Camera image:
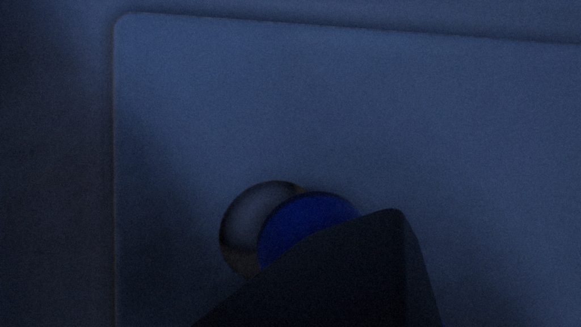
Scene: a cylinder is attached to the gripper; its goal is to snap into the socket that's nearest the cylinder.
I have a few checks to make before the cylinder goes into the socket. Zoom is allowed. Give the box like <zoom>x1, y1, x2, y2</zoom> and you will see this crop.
<zoom>190, 77, 440, 327</zoom>
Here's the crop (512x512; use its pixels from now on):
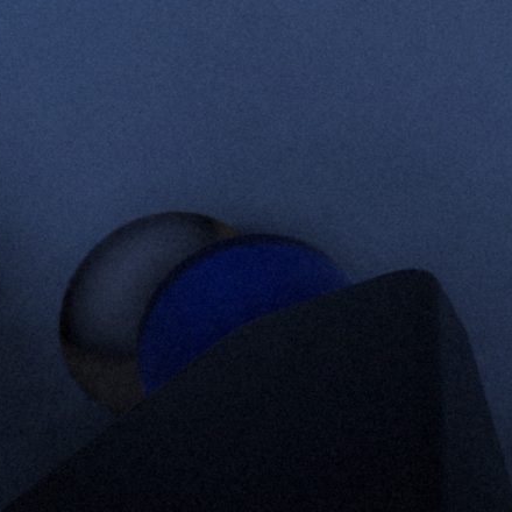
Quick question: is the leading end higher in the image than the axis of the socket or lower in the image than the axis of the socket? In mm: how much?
higher, 1.3 mm
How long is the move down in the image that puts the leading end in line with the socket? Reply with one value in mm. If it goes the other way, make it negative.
+1.3
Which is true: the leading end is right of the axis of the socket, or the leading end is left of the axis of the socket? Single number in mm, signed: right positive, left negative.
+3.4
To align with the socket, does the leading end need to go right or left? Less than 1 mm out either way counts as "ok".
left
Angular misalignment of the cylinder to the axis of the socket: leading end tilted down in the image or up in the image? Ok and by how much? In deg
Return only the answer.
up, 4°
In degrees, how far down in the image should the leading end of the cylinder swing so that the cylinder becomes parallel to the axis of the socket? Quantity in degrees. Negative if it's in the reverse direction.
+4
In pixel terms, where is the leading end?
(250, 340)
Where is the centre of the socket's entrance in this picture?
(170, 320)
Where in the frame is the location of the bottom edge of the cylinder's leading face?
(247, 443)
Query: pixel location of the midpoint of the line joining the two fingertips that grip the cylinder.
(401, 443)
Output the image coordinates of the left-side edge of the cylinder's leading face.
(134, 347)
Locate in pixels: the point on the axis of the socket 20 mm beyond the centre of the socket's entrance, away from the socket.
(259, 434)
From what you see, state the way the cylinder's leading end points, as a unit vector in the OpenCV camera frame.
[-0.17, -0.30, 0.94]
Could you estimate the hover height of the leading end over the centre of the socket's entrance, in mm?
8.7 mm
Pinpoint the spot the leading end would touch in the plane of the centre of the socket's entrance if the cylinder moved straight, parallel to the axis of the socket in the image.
(213, 299)
